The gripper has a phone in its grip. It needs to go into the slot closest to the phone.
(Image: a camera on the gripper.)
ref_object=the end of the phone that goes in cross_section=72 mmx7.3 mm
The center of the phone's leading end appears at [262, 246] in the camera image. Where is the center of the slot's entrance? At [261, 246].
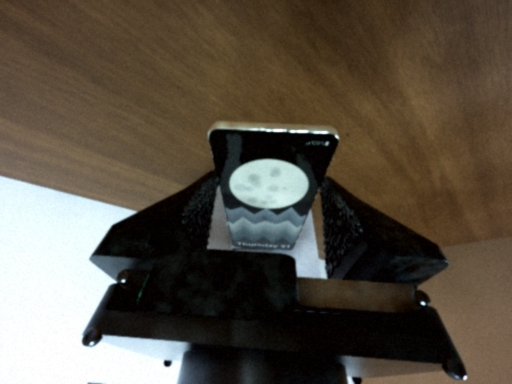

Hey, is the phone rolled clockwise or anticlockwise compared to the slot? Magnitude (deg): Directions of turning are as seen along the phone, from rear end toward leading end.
clockwise, 3 degrees
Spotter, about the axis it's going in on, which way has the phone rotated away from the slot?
Clockwise
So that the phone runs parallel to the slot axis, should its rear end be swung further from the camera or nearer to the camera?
nearer
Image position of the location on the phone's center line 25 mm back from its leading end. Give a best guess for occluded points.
[263, 237]
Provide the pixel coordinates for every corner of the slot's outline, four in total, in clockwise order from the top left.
[230, 242], [291, 242], [292, 249], [230, 249]
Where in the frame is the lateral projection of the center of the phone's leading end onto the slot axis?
[261, 245]
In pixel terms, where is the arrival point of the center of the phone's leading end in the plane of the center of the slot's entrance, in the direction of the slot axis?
[262, 246]
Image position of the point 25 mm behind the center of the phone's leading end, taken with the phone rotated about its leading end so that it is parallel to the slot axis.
[263, 239]
